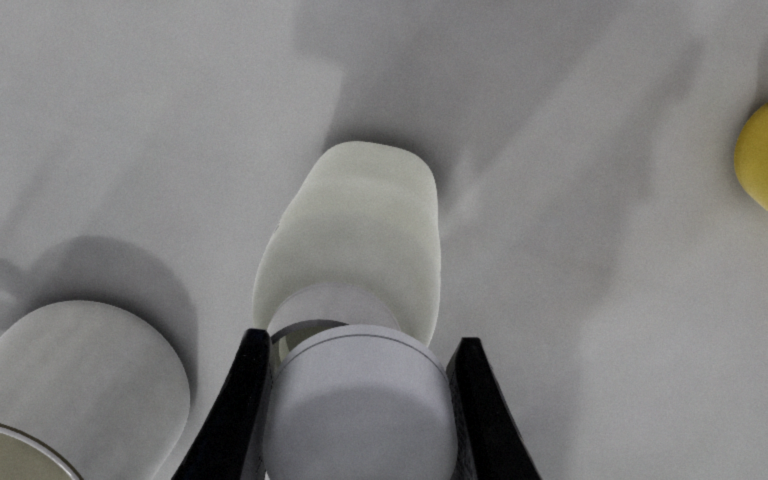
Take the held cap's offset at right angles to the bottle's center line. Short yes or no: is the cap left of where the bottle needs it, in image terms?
No

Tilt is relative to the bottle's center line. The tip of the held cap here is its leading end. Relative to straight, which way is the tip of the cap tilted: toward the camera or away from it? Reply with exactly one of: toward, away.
toward

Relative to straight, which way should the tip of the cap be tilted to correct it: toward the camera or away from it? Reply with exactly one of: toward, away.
away

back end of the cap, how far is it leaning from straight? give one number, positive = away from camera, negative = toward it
+5°

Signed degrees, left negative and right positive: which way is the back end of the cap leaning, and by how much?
+6°
